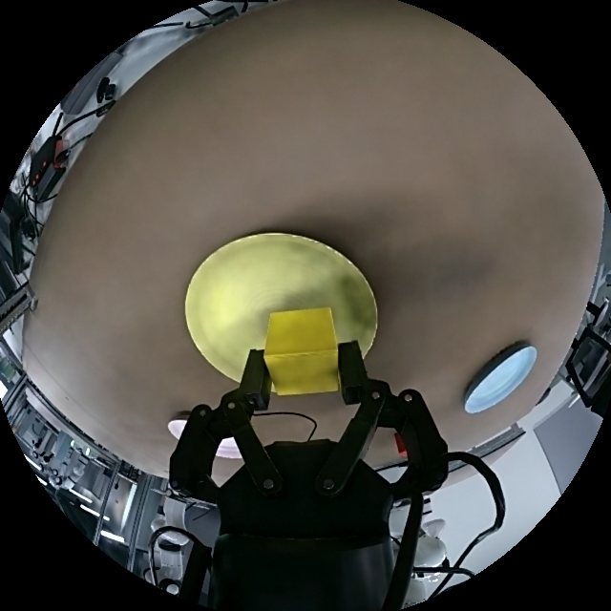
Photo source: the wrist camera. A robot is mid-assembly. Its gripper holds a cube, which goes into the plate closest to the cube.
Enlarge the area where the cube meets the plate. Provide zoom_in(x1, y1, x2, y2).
zoom_in(190, 110, 550, 470)
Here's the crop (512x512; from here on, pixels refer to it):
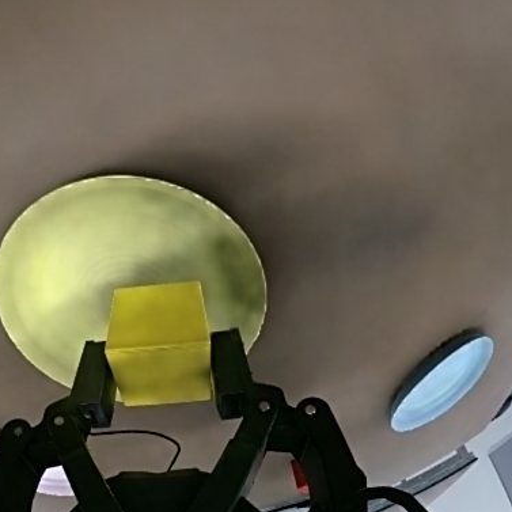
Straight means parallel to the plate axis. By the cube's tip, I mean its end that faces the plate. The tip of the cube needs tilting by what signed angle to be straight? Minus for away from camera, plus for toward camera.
-3°
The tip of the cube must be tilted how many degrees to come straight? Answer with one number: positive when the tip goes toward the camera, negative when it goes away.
-3°
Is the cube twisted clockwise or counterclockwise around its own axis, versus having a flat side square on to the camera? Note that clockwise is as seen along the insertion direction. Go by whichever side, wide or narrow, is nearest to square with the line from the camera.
Counterclockwise
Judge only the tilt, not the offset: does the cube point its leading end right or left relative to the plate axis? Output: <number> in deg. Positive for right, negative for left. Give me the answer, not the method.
-1
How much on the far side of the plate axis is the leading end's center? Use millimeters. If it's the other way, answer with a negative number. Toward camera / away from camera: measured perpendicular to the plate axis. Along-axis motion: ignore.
-10.7
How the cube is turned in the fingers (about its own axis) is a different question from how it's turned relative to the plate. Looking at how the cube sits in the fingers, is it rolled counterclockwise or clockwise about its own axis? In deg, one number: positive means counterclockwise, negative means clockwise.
-1
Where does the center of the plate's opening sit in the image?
(125,318)
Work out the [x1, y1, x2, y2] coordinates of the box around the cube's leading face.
[114, 279, 202, 345]
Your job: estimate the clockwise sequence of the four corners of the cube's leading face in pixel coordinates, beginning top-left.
(114,287), (199,279), (202,339), (129,345)
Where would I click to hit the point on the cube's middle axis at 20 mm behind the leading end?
(161,339)
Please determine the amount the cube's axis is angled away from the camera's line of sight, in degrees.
42
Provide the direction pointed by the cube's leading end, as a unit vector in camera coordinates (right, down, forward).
[-0.02, -0.58, 0.82]
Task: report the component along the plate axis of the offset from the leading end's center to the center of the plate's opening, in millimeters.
7.0
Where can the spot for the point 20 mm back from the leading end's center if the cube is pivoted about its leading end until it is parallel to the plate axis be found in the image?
(161,337)
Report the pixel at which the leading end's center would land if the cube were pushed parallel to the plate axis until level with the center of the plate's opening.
(161,308)
